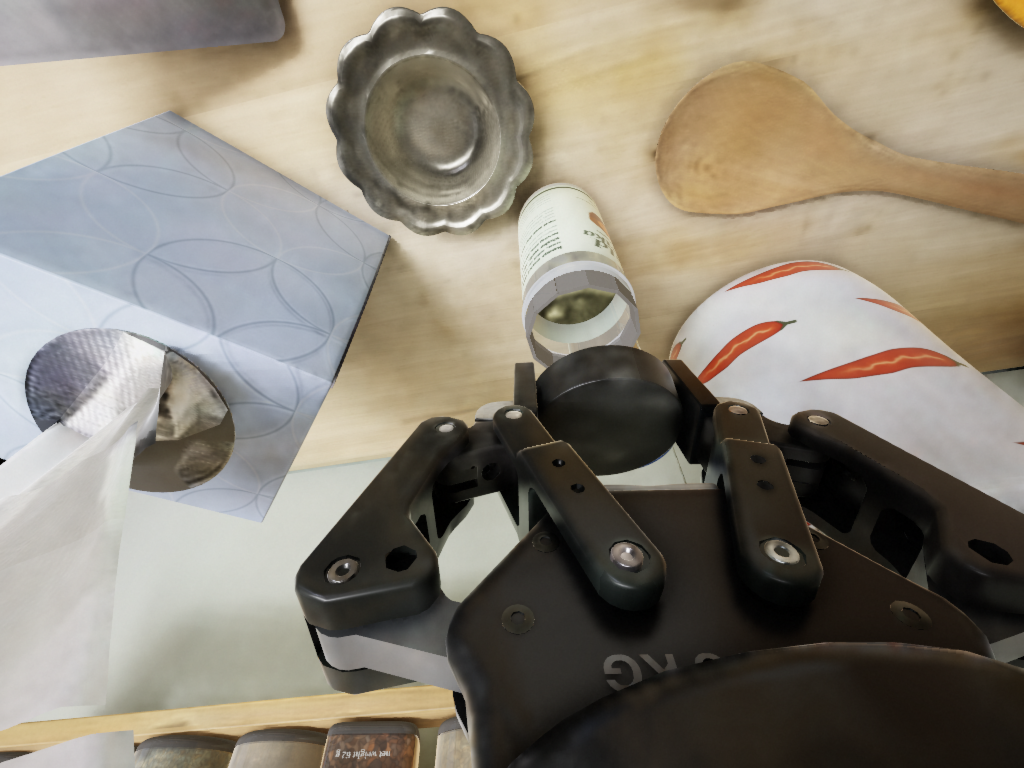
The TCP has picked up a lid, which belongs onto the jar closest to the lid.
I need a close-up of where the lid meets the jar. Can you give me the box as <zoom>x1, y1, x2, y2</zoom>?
<zoom>450, 230, 710, 490</zoom>
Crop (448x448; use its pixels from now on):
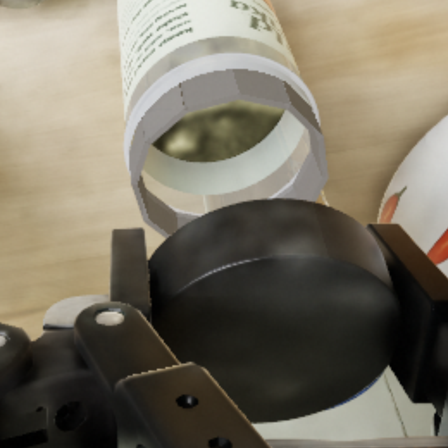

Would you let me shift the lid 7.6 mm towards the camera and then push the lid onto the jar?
Yes. It's already straight, so go ahead.

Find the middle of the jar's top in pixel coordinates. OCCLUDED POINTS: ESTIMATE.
(229, 181)

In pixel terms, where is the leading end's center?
(258, 293)

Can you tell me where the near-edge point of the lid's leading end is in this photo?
(237, 201)

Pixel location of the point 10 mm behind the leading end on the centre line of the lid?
(266, 329)

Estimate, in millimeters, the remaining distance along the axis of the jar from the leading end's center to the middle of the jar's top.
29.4 mm

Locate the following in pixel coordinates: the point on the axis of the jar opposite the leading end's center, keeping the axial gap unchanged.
(250, 268)

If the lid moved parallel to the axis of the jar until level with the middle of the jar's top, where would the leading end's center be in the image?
(237, 205)

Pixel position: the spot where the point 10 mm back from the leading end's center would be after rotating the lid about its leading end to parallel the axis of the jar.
(267, 328)
